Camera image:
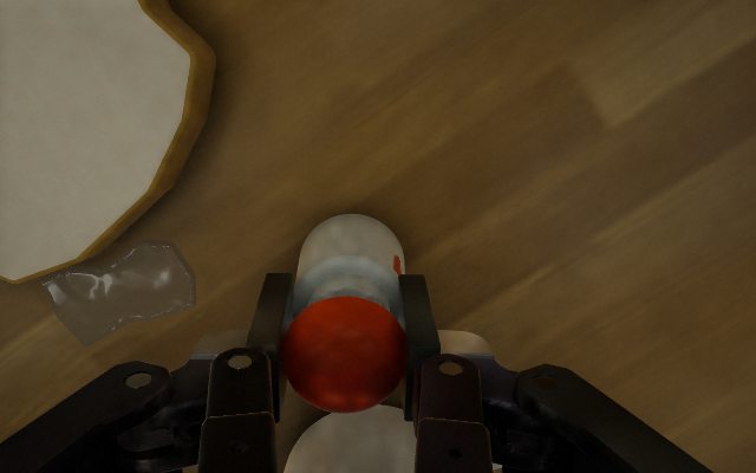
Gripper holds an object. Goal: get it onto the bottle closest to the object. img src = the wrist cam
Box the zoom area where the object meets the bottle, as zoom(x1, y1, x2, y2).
zoom(220, 230, 430, 440)
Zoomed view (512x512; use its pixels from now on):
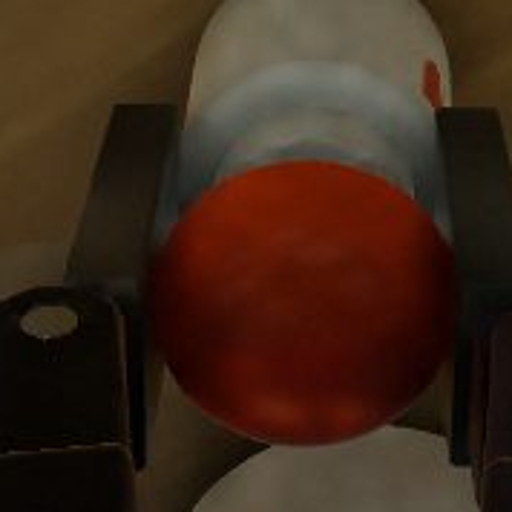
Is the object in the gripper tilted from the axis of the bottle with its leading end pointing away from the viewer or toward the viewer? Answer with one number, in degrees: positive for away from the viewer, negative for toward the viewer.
-9
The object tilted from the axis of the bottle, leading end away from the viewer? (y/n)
No
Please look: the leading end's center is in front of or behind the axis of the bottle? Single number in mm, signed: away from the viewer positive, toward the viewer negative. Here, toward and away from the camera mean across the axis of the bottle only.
2.4
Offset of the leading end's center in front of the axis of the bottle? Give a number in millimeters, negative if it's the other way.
-2.4
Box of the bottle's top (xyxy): [204, 138, 417, 335]
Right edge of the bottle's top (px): (418, 246)
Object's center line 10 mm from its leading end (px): (304, 348)
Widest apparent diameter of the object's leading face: 298 px
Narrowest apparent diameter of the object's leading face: 248 px
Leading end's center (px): (305, 286)
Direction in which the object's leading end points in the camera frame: [-0.04, -0.42, 0.91]
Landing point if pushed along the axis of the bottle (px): (307, 260)
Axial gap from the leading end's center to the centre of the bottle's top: 6.0 mm
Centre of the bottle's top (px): (310, 238)
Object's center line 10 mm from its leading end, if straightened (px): (302, 334)
